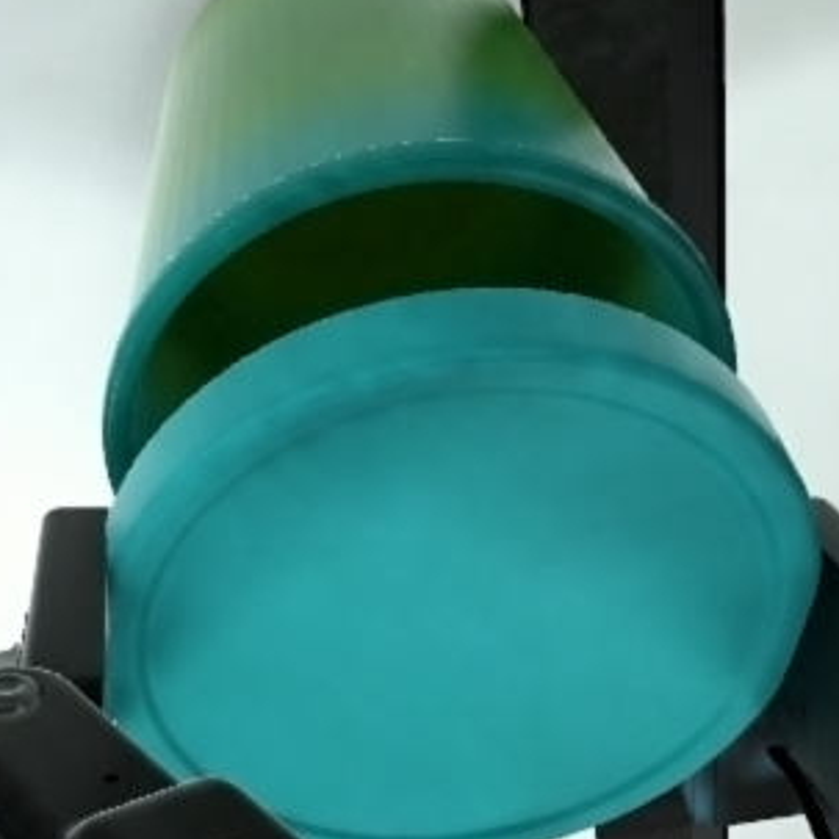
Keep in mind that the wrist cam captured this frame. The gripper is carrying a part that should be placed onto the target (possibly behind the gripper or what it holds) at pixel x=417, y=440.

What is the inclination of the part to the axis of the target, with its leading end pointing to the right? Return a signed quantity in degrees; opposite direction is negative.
-1
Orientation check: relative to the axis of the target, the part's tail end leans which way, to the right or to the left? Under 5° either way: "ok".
ok
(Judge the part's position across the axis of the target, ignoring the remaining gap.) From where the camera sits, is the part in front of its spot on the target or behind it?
behind
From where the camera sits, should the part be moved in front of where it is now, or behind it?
in front
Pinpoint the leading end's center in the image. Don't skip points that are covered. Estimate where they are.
[440, 580]
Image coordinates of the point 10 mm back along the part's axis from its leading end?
[456, 648]
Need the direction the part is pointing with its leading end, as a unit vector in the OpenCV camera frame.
[-0.04, -0.65, 0.76]
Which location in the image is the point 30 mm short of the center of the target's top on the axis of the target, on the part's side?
[461, 647]
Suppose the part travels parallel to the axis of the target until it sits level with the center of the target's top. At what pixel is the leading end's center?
[426, 513]
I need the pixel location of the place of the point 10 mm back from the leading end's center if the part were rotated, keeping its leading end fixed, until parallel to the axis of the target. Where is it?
[454, 650]
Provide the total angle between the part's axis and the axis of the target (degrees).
1
